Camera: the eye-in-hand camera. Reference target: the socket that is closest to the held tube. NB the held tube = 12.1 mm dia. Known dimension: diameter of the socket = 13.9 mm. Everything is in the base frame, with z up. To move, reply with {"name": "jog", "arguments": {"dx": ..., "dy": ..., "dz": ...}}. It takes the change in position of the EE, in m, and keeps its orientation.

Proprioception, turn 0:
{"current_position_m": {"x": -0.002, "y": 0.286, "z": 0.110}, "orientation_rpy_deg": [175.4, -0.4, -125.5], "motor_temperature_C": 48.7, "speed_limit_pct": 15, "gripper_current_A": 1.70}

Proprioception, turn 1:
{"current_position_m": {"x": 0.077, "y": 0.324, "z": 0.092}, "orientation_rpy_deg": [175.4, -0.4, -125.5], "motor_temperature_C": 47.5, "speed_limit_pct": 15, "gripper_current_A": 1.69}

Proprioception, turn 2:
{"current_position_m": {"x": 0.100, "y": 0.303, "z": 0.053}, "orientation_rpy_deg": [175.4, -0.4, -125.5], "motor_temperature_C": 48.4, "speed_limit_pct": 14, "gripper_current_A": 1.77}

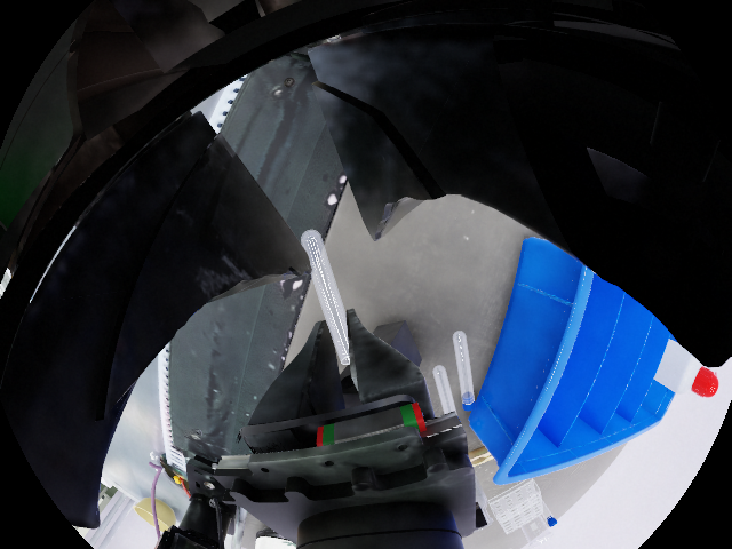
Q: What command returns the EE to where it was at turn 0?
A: {"name": "jog", "arguments": {"dx": -0.102, "dy": -0.017, "dz": 0.057}}
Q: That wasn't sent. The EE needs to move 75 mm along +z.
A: {"name": "jog", "arguments": {"dx": 0.000, "dy": 0.000, "dz": 0.075}}
